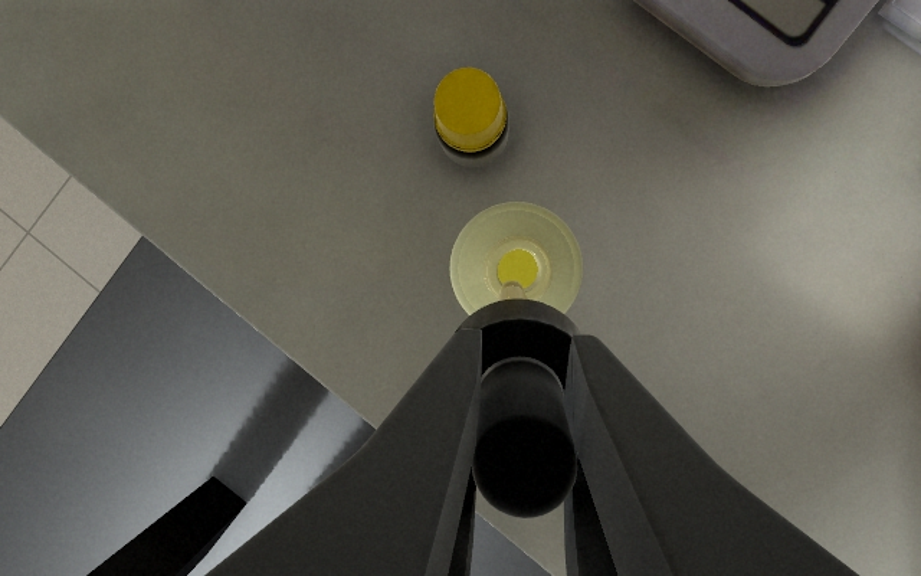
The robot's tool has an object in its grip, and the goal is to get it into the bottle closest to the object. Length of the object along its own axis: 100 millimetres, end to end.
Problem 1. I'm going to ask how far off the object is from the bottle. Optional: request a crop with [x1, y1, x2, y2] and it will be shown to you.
[420, 230, 570, 380]
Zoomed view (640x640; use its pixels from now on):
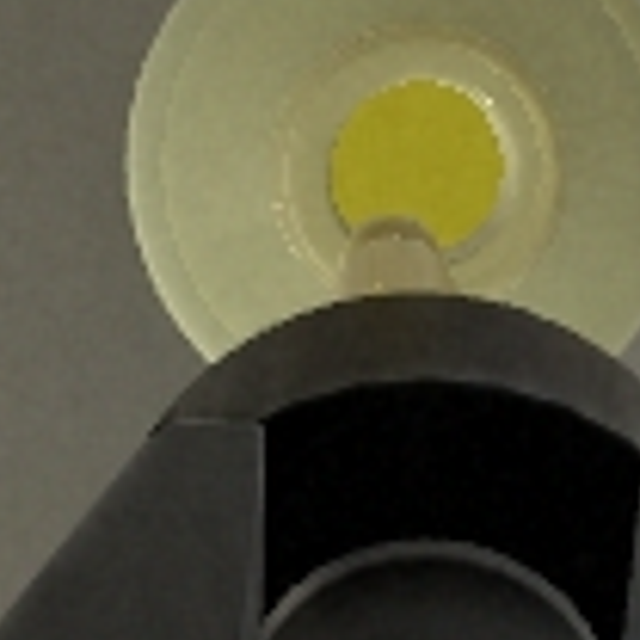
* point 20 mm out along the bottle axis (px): [435, 183]
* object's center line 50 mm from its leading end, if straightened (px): [417, 322]
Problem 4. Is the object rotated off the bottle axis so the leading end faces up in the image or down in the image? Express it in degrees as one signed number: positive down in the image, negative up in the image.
-9
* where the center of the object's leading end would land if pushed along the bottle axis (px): [388, 247]
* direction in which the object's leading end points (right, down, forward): [0.06, -0.20, 0.98]
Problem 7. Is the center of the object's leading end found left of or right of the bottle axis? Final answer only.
left
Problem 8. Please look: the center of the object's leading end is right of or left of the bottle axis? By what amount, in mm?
left, 2 mm
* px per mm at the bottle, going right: 16.5
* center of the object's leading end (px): [391, 255]
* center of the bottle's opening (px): [423, 173]
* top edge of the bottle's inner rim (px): [423, 80]
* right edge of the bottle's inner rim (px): [517, 174]
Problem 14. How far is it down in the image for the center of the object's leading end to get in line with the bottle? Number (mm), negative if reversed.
-4
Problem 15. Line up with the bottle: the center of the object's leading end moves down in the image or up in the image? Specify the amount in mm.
up, 4 mm
